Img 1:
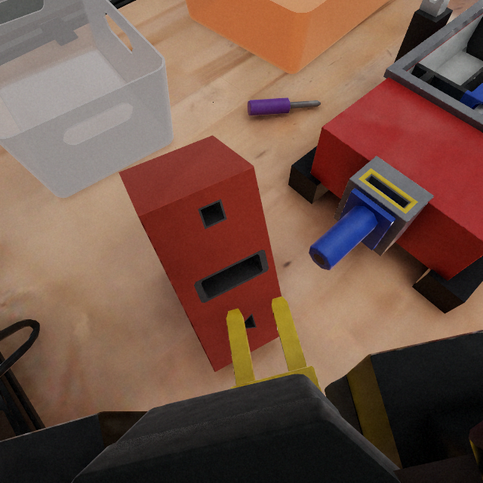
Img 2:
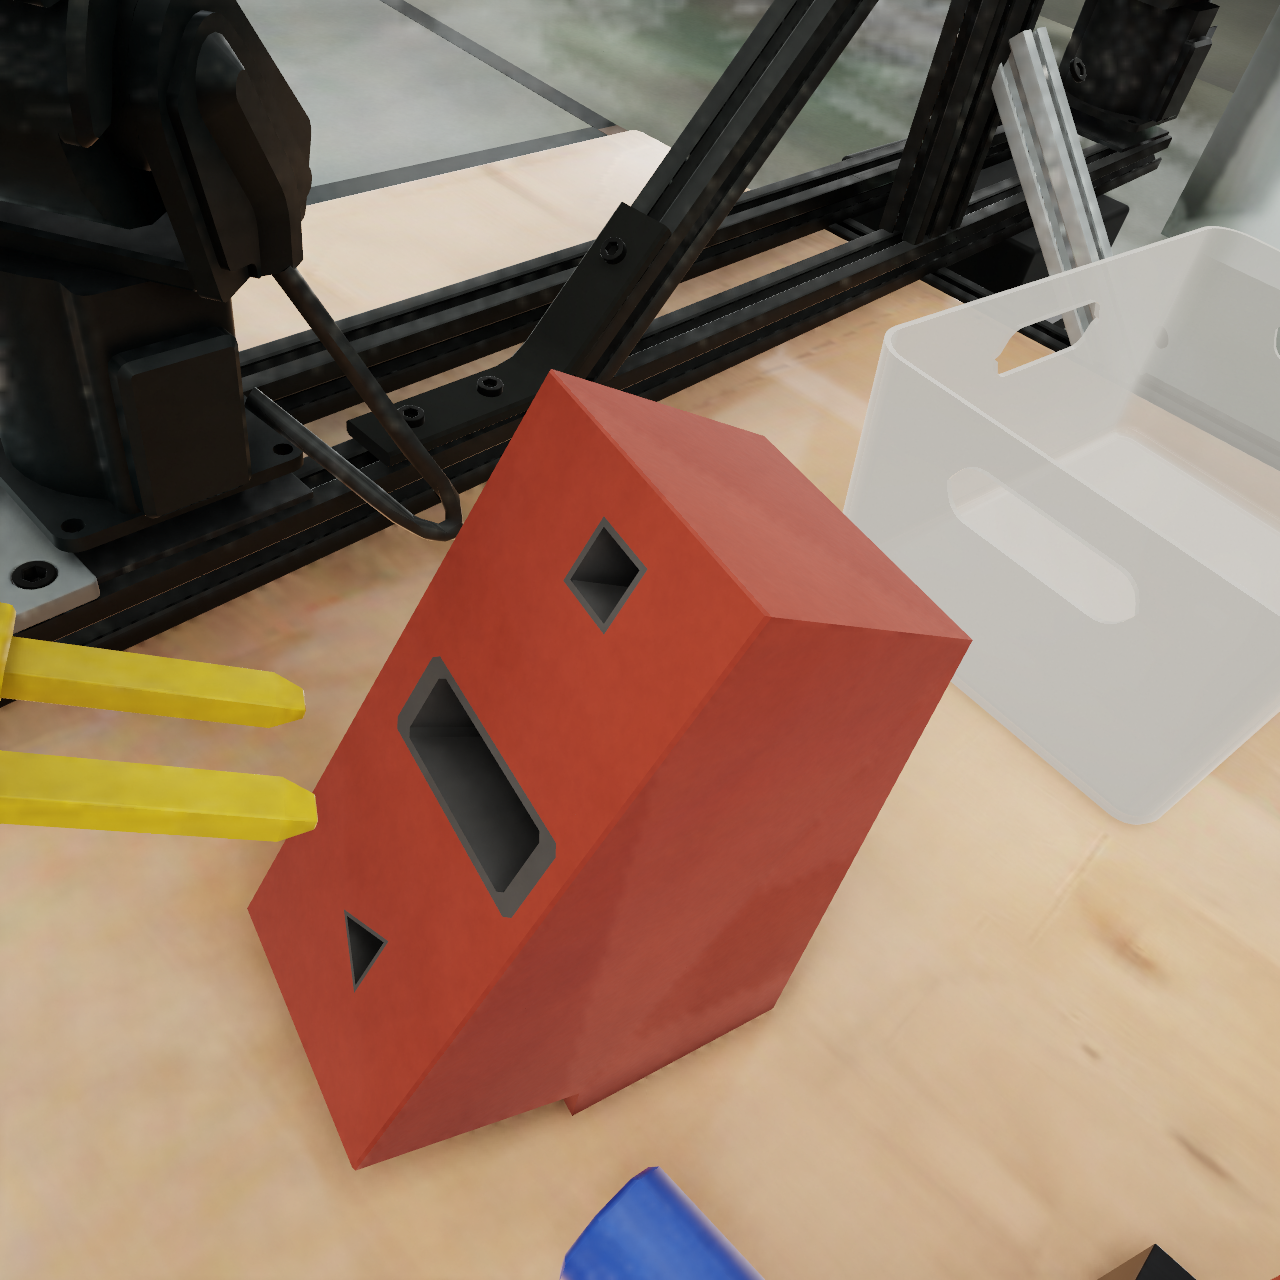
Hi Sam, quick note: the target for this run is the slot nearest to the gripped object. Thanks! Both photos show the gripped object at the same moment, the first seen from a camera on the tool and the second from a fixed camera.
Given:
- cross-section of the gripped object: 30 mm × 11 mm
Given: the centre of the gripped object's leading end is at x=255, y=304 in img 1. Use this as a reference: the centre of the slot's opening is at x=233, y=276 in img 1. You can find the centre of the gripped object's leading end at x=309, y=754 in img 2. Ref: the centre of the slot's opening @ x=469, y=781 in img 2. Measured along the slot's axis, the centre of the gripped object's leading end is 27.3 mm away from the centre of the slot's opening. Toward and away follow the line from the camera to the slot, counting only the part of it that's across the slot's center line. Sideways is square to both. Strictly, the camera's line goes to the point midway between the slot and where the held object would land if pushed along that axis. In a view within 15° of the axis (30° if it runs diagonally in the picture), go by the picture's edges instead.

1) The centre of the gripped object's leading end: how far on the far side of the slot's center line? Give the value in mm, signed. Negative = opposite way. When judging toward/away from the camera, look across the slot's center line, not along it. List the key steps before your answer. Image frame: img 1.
Img 1: leading end at x=255, y=304, slot at x=233, y=276
Img 2: leading end at x=309, y=754, slot at x=469, y=781
Let g be the gap along the axis, d the offset away from img 1's camera, and s the offset to the right in img 1
s ≈ 1.0 mm
In img 1 it looks 14.9 mm out along the axis: 0.7 g + 0.71 d = 14.9
In img 2 it looks -4.1 mm across the axis (down is positive): 0.81 d + 0.59 s = -4.1
Solving: g = 27.2 mm, d = -5.8 mm
Answer: -5.8
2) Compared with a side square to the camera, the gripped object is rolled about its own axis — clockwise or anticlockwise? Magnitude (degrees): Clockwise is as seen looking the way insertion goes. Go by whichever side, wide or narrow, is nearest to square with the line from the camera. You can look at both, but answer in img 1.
4° anticlockwise
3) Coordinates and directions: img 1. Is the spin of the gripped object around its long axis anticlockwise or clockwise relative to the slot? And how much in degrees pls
3° anticlockwise
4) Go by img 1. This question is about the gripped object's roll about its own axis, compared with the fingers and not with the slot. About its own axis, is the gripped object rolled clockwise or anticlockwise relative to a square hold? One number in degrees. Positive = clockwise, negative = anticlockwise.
-1
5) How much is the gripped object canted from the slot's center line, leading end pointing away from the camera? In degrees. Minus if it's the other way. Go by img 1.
-4
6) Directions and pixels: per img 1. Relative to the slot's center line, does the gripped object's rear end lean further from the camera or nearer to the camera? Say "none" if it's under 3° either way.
Further
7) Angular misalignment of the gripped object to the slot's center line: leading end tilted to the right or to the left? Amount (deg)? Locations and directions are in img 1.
19° right
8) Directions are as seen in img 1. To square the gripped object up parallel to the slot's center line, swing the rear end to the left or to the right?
Right
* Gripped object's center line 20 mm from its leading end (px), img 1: x=265, y=347
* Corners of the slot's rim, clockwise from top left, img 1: x=200, y=281, x=258, y=253, x=263, y=271, x=207, y=299
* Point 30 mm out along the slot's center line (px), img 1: x=261, y=317
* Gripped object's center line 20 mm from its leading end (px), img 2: x=127, y=736
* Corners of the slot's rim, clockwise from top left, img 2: x=442, y=672, x=543, y=837, x=499, y=897, x=406, y=732
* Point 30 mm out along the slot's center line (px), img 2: x=271, y=791
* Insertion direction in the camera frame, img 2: [0.68, 0.05, 0.73]
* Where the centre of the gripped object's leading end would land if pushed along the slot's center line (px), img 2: x=488, y=750
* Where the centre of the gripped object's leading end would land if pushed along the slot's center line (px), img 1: x=229, y=268
